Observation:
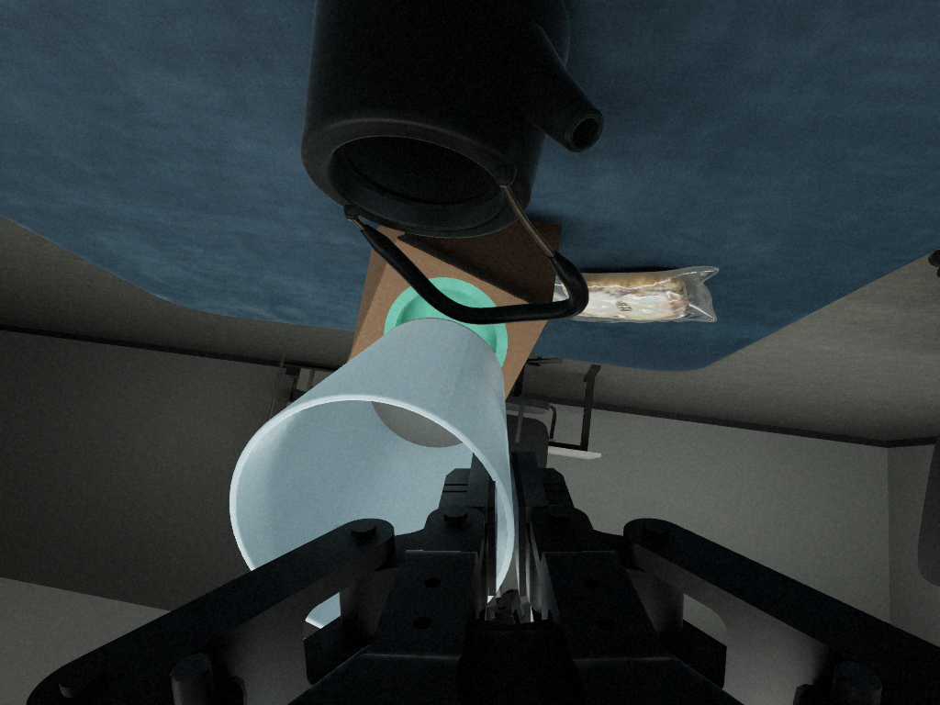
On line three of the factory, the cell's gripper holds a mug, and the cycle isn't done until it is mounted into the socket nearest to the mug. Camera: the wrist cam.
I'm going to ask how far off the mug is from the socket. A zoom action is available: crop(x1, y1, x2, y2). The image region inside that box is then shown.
crop(330, 180, 750, 600)
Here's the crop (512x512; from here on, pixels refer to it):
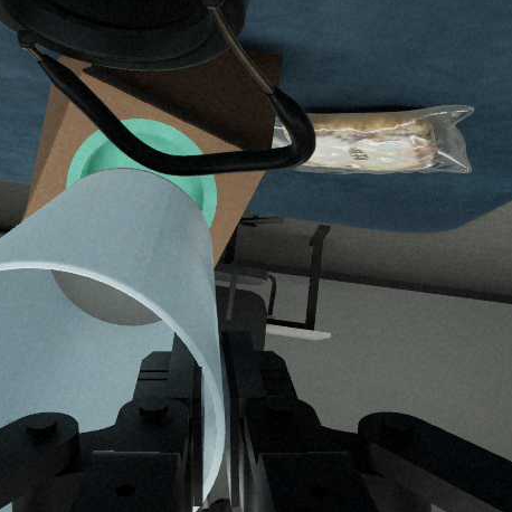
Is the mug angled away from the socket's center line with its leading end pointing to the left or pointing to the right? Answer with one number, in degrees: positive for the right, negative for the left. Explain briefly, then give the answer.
Leading end at (127, 250)
50 mm back along its center line: (99, 310)
If it were straight, that would be at (89, 309)
The difference has a component of 9.9 px to the right
At about 3.3 px/mm, that's 9.9 / 3.3 = 3.0 mm
Its back end leans asin(3.0 / 50) = 3° that way, so its leading end points to the left
Answer: -3
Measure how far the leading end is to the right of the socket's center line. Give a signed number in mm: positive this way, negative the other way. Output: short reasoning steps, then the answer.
Leading end at (127, 250), socket at (140, 195)
Gap along the axis ≈ 93.2 mm
Pushed straight in, it lands at (168, 185)
Its miss has a component of 28.6 px to the right
Scale that way ≈ 1.95 px/mm
Offset = 28.6 / 1.95 = 14.7 mm
Answer: 14.7
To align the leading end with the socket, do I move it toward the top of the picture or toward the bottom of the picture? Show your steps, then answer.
Leading end at (127, 250), socket at (140, 195)
Gap along the axis ≈ 93.2 mm
Pushed straight in, it lands at (168, 185)
Its miss has a component of 10.6 px toward the top of the picture
Scale that way ≈ 1.91 px/mm
Offset = 10.6 / 1.91 = 5.5 mm
Answer: down
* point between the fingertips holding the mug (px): (213, 382)
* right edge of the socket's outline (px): (203, 197)
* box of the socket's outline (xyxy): [79, 132, 203, 254]
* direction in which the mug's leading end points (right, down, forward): [0.10, -0.30, 0.95]
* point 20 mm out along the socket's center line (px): (131, 206)
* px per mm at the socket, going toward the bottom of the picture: 1.9
